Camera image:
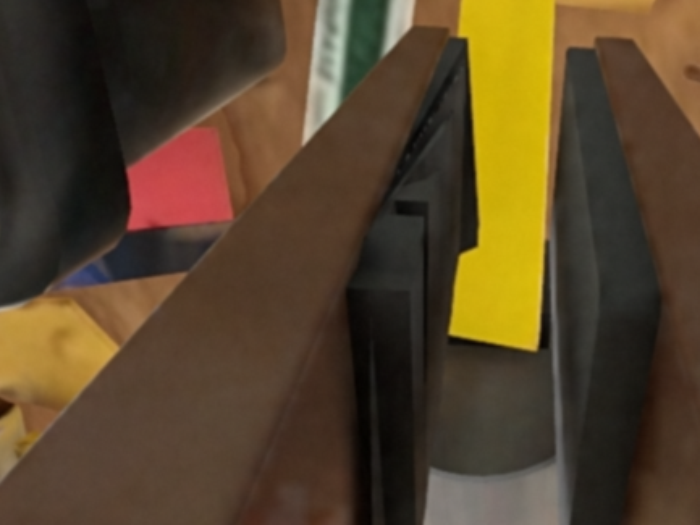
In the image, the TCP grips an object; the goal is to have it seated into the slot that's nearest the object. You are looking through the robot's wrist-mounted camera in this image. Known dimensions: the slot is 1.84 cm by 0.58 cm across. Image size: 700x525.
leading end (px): [483, 334]
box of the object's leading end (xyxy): [428, 317, 538, 350]
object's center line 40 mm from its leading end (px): [505, 61]
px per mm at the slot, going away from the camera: 6.1
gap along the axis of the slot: 4.3 mm
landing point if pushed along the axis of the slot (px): [485, 352]
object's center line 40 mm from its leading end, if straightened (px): [467, 91]
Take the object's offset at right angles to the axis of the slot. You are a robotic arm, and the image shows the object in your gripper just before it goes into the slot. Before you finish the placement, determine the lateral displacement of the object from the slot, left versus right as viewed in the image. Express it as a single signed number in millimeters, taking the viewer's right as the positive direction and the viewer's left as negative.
-0.7 mm
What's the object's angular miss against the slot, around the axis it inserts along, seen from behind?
6 degrees clockwise
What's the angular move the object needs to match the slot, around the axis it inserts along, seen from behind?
6 degrees counterclockwise
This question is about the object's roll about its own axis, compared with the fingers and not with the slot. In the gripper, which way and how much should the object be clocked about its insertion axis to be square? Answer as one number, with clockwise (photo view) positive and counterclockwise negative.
-7°
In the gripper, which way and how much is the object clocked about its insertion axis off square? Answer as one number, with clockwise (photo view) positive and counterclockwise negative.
7°
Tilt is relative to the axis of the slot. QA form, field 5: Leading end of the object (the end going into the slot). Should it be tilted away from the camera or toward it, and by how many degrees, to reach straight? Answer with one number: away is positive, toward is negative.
11°
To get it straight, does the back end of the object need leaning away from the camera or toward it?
Toward the camera
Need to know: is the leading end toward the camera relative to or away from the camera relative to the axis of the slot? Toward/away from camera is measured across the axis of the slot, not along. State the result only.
toward
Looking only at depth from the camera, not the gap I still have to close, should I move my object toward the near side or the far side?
Toward the far side.
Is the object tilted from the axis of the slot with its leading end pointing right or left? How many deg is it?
left, 7°
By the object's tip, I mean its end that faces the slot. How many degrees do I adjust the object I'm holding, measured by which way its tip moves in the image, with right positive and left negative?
7°
